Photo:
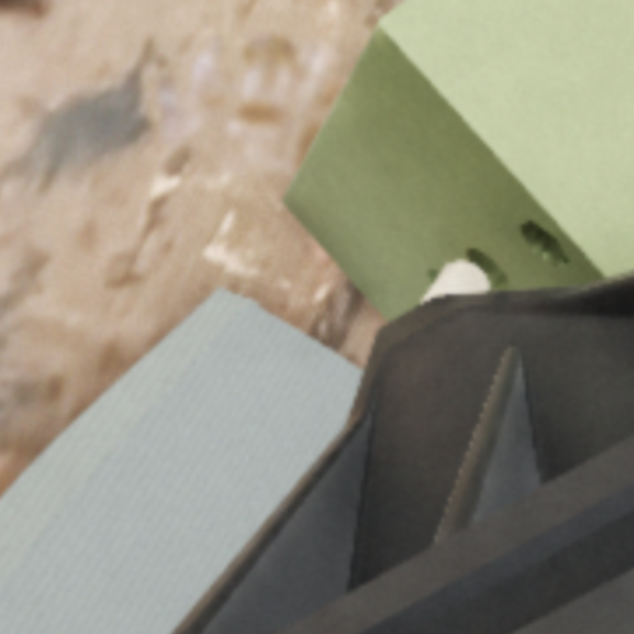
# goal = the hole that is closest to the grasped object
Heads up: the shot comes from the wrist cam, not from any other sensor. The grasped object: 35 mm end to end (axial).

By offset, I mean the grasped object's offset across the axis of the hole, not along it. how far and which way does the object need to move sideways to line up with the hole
1.5 mm right
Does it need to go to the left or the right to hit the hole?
right
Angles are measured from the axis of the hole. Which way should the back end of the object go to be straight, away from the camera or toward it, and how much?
Away from the camera, 19 degrees.
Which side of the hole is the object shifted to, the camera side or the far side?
The far side, 3.8 mm.
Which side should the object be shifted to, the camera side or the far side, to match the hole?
The camera side, 3.8 mm.
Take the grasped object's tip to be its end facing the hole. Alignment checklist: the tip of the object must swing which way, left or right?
right
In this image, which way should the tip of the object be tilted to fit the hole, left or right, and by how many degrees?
Right, 9 degrees
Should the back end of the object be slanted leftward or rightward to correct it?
It should be slanted leftward.
